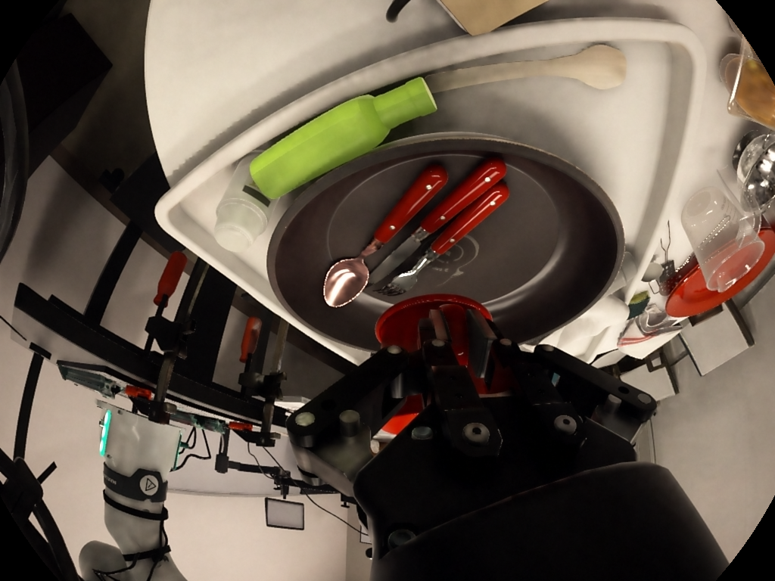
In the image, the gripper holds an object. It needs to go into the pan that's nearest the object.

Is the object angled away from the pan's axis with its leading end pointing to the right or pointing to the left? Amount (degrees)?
Left, 1°
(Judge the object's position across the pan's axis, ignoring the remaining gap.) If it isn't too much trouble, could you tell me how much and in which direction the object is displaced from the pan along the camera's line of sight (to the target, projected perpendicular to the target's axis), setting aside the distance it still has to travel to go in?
14.7 mm toward the camera
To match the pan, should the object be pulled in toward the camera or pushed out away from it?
Pushed out
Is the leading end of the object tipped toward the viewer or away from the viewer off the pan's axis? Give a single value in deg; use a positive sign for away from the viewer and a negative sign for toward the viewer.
6
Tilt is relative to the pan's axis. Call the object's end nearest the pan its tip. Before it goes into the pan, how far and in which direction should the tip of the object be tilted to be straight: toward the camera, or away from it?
6° toward the camera
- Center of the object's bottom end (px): [434, 327]
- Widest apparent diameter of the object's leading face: 115 px
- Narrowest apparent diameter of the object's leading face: 60 px
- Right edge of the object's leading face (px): [491, 322]
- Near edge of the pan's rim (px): [440, 149]
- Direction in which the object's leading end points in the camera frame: [0.03, -0.78, 0.62]
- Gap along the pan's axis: 31.1 mm
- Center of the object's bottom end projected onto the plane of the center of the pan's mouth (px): [432, 293]
